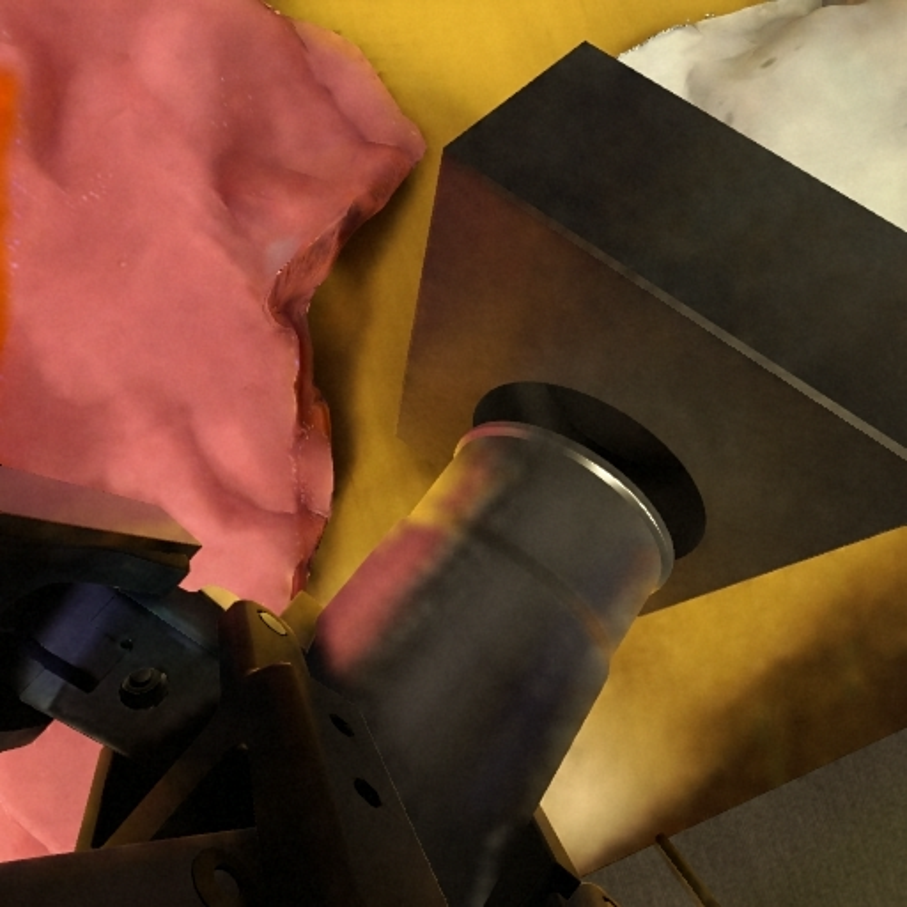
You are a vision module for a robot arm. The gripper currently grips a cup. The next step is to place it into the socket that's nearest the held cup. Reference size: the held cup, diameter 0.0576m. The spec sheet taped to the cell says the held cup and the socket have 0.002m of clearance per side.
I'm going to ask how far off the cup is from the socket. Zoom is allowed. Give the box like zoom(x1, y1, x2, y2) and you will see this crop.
zoom(270, 230, 820, 780)
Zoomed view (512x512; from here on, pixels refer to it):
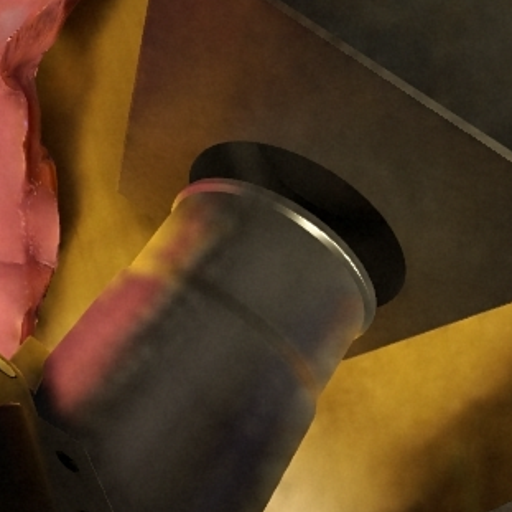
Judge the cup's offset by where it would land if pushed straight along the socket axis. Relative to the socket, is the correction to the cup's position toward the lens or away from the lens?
Toward the lens
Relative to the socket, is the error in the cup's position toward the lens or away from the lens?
Away from the lens
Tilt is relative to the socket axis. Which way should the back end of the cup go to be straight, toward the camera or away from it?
Away from the camera, by 2°.
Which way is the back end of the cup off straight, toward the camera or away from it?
Toward the camera, by 2°.
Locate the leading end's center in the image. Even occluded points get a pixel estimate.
x=265, y=263
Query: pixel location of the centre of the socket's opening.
x=285, y=233
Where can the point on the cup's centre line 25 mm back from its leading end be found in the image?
x=213, y=339
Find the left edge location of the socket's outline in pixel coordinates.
x=189, y=171
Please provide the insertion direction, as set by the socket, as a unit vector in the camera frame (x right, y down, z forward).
[0.58, -0.69, 0.44]
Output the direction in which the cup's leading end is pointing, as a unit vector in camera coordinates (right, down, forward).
[0.58, -0.66, 0.47]
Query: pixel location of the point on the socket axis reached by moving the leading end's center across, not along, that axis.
x=267, y=259
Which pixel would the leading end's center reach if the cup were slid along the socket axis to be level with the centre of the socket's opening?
x=282, y=237
